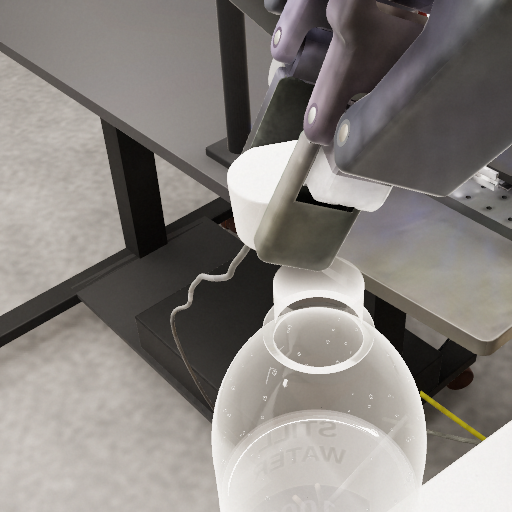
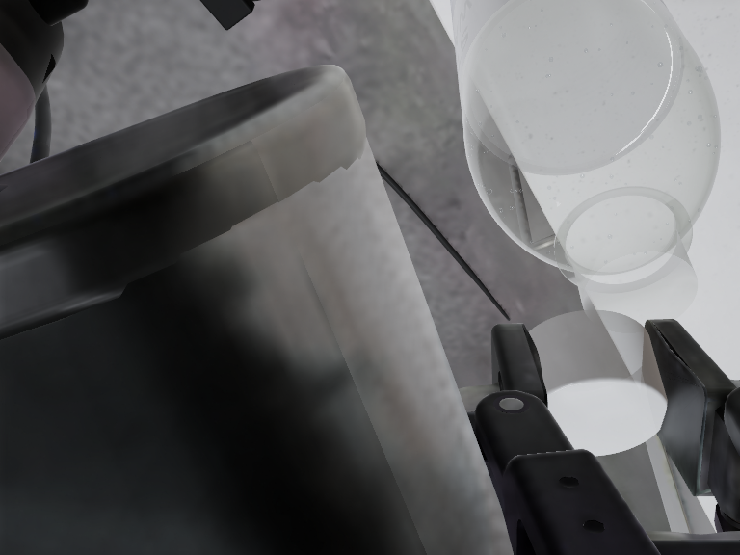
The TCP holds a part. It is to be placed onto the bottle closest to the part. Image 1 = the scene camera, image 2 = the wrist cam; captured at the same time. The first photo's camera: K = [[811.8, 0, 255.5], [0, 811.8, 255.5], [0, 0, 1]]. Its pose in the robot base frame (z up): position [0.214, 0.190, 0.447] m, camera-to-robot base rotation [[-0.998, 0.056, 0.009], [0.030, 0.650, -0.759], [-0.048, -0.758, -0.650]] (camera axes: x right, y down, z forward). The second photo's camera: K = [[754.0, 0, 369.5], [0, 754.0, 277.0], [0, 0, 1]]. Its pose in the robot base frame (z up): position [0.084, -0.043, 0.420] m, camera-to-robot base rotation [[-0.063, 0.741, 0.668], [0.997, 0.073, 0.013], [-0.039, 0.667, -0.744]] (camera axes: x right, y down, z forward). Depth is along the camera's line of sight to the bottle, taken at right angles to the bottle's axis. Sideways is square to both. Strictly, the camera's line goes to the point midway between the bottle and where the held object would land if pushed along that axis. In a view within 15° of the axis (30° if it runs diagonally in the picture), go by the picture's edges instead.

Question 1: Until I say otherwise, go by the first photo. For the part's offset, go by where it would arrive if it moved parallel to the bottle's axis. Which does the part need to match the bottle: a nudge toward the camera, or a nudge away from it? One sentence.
It needs a nudge toward the camera.

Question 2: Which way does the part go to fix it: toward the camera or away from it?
Toward the camera, 12.9 mm.

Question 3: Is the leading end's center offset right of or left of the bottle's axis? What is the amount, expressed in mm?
left, 8.5 mm

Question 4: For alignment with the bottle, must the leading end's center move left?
no

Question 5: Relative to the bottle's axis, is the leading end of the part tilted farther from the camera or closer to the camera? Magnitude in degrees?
farther, 1°

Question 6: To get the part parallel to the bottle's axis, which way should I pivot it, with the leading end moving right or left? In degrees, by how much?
left, 4°

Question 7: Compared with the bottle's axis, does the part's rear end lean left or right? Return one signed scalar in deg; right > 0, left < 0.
-4
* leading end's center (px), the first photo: (287, 220)
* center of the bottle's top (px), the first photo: (318, 326)
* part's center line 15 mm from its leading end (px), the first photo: (281, 177)
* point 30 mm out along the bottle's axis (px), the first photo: (318, 249)
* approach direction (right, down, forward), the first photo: [0.05, 0.76, 0.65]
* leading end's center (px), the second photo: (582, 353)
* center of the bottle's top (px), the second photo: (623, 245)
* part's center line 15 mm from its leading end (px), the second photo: (593, 410)
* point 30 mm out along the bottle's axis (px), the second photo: (652, 333)
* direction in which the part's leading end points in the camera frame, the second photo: [0.03, -0.72, 0.69]
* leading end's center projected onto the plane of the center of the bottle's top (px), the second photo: (561, 265)
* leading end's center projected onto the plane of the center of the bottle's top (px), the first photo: (289, 297)
